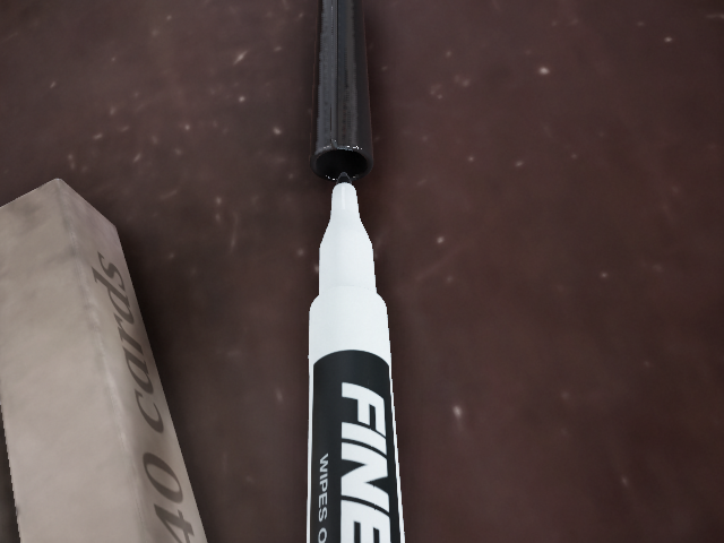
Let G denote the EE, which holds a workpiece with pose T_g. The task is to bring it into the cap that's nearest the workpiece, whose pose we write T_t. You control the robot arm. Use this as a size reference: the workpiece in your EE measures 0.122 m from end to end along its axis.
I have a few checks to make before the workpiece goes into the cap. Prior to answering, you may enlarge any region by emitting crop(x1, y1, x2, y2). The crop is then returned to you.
crop(270, 90, 490, 310)
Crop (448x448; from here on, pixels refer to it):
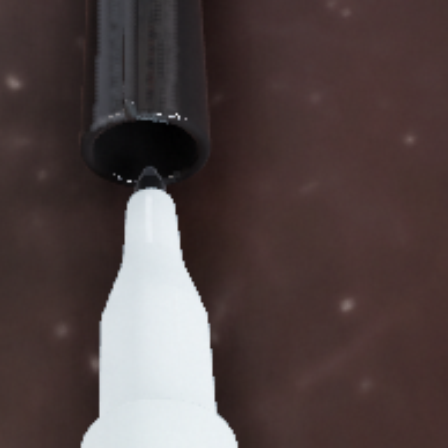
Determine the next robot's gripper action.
Swing the workpiece's back end 20.0° away from the camera, pivoting on its leading end. Shift the workpiece 2.2 mm towards the camera. Then guide it straight in.
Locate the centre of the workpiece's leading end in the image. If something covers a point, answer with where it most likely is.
[149, 169]
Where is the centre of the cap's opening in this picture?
[145, 153]
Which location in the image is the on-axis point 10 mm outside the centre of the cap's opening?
[146, 254]
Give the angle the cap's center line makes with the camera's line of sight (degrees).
55.1°
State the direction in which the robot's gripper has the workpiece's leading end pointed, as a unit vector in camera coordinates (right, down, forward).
[-0.04, -0.70, 0.72]
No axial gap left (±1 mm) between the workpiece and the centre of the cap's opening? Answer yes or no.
Yes
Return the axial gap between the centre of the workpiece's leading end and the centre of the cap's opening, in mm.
0.1 mm
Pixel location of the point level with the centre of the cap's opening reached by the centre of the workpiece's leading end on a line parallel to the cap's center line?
[149, 168]
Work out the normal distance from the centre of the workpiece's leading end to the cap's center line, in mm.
2.2 mm
